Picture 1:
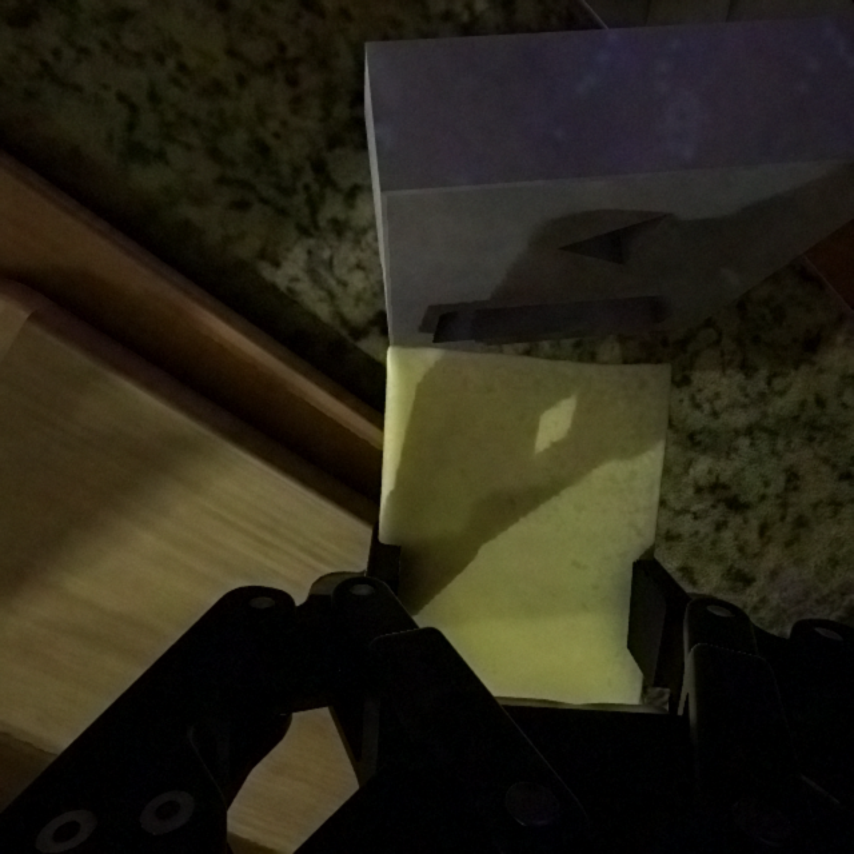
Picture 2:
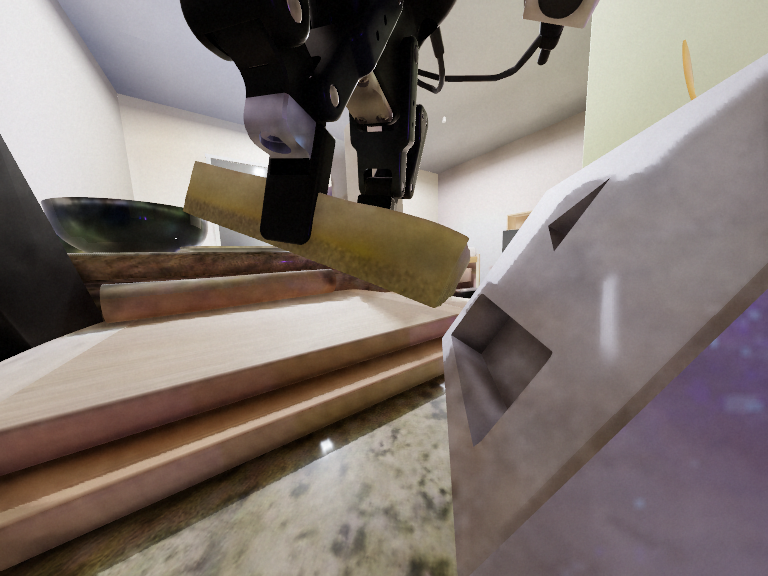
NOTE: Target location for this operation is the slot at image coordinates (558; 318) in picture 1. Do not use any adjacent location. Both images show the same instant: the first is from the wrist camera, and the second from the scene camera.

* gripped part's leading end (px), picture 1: [523, 356]
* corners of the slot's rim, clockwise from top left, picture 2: [481, 292], [559, 350], [472, 450], [450, 334]
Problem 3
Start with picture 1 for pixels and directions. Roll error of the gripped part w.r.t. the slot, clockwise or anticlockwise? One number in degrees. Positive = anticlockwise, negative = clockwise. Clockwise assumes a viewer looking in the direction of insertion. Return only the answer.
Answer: 1.6
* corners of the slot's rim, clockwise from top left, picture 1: [438, 312], [701, 290], [660, 323], [433, 343]
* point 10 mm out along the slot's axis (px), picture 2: [453, 322]
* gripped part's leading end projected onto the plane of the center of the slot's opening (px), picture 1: [516, 303]
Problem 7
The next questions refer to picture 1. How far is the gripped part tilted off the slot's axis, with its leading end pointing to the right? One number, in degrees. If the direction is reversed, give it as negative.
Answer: 12.3
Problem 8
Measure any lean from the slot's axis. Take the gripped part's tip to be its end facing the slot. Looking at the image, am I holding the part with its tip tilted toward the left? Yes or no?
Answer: No
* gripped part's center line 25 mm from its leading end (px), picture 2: [404, 257]
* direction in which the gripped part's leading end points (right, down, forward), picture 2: [0.88, 0.34, -0.32]
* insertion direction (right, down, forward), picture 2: [0.84, 0.54, -0.13]
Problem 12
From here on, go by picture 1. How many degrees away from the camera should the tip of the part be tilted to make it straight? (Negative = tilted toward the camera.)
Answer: 10.3°
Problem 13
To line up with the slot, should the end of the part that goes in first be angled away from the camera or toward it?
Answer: away
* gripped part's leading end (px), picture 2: [461, 276]
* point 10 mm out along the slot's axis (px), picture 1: [563, 351]
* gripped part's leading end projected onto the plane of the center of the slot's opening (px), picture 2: [493, 295]
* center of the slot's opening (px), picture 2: [478, 338]
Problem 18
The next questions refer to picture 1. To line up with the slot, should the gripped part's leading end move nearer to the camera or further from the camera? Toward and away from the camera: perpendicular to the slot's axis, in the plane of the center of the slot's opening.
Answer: further
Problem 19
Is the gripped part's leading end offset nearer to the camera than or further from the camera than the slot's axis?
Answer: nearer
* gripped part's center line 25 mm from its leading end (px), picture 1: [516, 451]
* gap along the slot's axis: 14.5 mm
